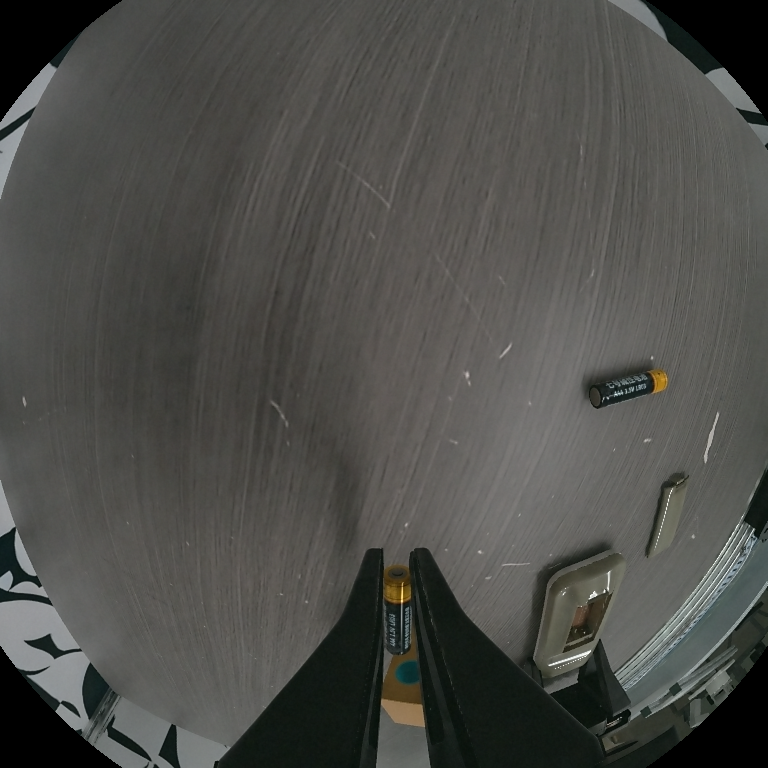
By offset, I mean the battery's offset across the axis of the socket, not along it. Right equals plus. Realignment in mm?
0.8 mm
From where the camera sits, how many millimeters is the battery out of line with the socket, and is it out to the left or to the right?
0.8 mm, to the left
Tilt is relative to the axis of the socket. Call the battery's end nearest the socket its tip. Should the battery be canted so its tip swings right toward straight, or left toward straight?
Right
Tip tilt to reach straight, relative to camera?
4° away from the camera.
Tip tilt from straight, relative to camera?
4° toward the camera.
